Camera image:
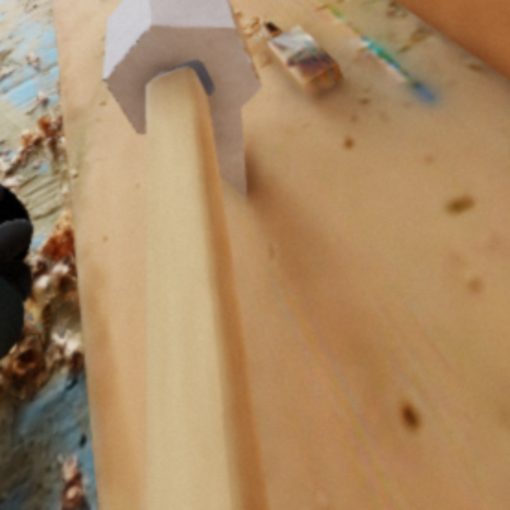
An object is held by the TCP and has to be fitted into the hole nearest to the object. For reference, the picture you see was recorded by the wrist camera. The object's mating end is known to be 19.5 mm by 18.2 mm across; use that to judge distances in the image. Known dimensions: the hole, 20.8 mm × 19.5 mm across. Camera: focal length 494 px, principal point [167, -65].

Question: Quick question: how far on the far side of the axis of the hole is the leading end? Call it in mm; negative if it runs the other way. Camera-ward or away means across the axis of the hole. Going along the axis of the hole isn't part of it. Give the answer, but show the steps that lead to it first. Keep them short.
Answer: Leading end at [176, 87], hole at [184, 84]
Gap along the axis ≈ 3.8 mm
Pushed straight in, it lands at [175, 80]
Its miss has a component of 5.3 px toward the camera
Scale that way ≈ 2.01 px/mm
Offset = 5.3 / 2.01 = 2.6 mm
Answer: -2.6
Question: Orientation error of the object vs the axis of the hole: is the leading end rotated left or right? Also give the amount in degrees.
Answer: right, 2°
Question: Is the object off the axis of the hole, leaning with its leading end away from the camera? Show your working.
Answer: If it were straight, the object would be seen about 43° from end-on
It's seen about 38° from end-on
Its back end leans 43 - 38 = 5° toward the camera, so its leading end points away from the camera
Answer: yes
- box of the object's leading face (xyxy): [145, 62, 206, 111]
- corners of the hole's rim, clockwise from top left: [149, 76], [199, 57], [218, 92], [169, 110]
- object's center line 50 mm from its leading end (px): [185, 201]
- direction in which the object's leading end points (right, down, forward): [-0.03, -0.36, 0.93]
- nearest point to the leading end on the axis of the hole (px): [185, 91]
